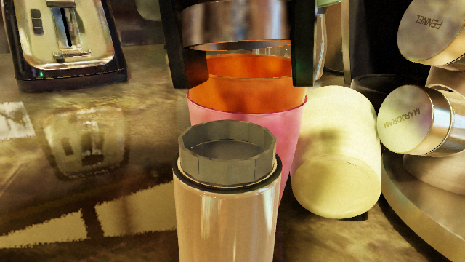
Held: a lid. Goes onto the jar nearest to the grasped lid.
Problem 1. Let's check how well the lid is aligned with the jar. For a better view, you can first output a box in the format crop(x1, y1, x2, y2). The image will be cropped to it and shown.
crop(140, 0, 390, 250)
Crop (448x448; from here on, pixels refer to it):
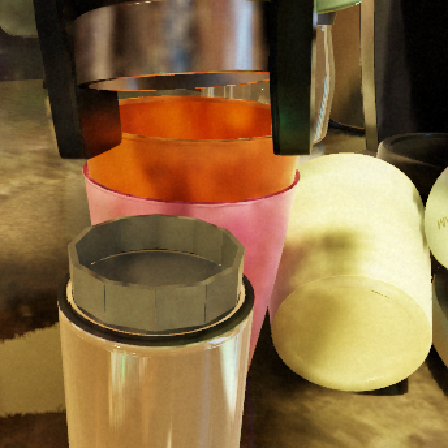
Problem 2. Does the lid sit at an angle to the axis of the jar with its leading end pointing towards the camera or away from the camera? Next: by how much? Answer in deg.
11.8 deg towards
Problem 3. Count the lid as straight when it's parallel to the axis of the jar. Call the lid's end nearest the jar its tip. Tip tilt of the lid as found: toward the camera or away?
As found, the tip is tilted 11.8° toward the camera.
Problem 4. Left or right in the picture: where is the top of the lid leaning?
Left
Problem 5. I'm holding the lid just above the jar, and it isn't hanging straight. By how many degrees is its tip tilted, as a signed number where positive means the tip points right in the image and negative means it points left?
4.0°
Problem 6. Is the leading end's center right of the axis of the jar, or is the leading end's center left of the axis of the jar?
right
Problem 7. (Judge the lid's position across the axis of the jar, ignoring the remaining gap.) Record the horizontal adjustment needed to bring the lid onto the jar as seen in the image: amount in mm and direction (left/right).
4.3 mm left
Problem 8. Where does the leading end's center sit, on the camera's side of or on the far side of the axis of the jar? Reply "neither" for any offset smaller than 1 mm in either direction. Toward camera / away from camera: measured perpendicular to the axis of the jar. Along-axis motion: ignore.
far side
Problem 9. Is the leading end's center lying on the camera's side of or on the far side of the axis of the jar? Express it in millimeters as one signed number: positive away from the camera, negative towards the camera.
14.1
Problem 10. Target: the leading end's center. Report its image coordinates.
(179, 82)
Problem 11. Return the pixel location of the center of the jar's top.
(156, 246)
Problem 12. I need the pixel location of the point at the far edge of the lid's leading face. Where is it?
(179, 89)
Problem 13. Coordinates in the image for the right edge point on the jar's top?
(244, 247)
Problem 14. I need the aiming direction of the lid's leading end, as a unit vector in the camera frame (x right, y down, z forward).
[0.05, 0.98, 0.21]
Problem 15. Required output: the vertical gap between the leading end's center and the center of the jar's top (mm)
32.0
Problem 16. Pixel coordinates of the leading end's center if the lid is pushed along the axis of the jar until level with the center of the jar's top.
(176, 221)
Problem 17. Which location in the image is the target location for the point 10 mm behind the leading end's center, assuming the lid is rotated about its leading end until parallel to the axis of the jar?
(181, 32)
